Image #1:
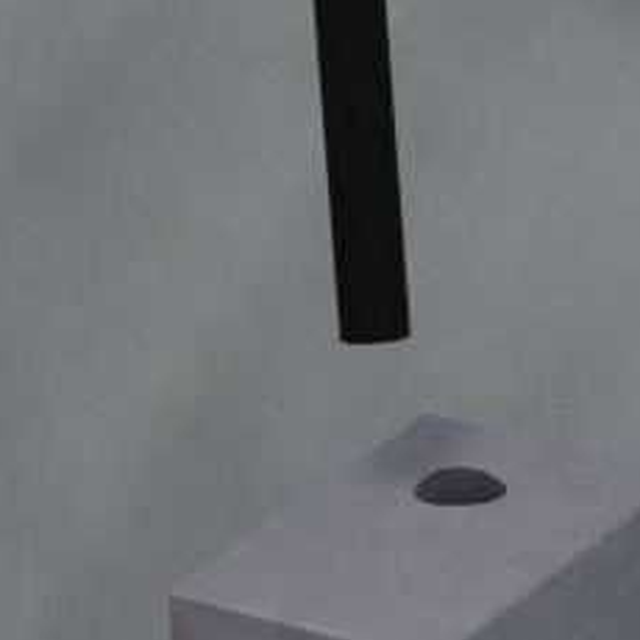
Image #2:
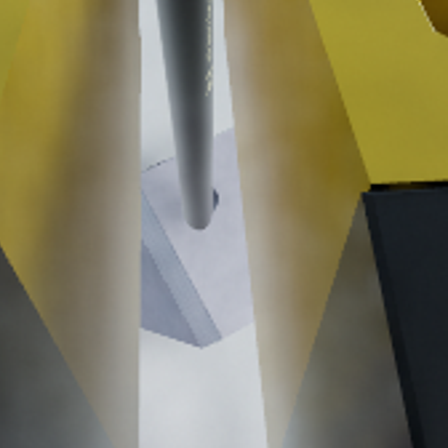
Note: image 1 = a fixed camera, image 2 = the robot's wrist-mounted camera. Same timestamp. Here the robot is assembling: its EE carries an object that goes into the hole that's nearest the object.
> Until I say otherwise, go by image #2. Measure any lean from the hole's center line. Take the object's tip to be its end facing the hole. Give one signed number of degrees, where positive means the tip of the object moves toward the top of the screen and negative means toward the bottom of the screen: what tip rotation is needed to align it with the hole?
2

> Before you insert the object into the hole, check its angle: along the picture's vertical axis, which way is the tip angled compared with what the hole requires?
Down

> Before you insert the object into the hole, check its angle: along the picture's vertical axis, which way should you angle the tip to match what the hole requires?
Up

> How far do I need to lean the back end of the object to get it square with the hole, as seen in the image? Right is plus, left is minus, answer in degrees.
9°

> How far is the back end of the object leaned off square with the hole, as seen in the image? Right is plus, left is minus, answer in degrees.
-9°

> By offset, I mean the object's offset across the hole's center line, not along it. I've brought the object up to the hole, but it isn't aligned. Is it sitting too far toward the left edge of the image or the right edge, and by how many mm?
The left edge, 3 mm

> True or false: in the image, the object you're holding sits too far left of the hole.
True

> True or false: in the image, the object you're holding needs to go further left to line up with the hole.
False

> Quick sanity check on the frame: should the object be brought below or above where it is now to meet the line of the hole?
Above

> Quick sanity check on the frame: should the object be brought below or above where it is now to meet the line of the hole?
Above
